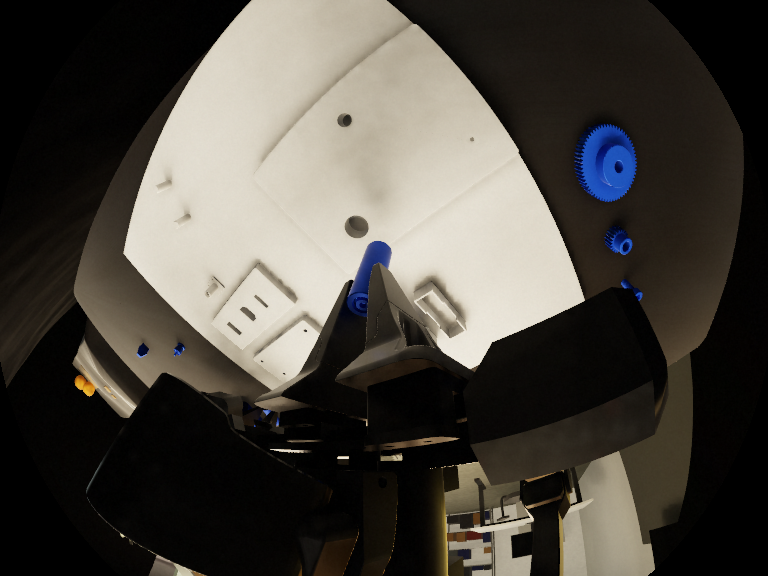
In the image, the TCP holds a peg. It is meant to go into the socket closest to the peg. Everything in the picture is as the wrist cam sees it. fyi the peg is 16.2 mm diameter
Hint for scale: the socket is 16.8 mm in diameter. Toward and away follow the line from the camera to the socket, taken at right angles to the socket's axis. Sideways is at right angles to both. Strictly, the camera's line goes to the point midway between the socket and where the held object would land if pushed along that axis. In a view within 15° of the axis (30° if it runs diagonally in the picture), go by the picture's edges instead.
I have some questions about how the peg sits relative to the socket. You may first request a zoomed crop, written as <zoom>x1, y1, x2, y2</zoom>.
<zoom>270, 150, 430, 310</zoom>
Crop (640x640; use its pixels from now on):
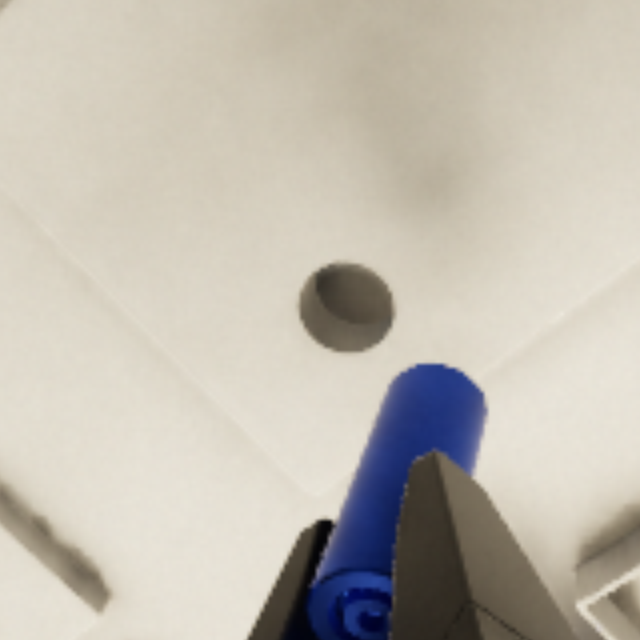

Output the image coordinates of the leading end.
[435, 407]

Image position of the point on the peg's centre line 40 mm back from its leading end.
[385, 574]

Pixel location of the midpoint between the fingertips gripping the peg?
[391, 511]

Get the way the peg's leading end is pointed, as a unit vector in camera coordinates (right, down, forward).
[0.14, -0.63, 0.76]

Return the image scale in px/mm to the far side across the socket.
5.3

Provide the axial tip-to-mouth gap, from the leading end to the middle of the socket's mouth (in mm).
23 mm

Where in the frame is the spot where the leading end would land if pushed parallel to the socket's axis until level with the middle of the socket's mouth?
[450, 350]

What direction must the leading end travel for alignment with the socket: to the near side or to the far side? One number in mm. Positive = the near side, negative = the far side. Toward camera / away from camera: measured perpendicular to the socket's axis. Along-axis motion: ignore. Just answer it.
0

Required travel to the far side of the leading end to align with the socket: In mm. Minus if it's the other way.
0

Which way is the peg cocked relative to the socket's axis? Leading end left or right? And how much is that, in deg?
Right, 1 degree

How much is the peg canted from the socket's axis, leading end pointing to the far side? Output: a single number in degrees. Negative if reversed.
-6

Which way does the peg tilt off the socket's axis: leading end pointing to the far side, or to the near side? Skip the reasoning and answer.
Near side
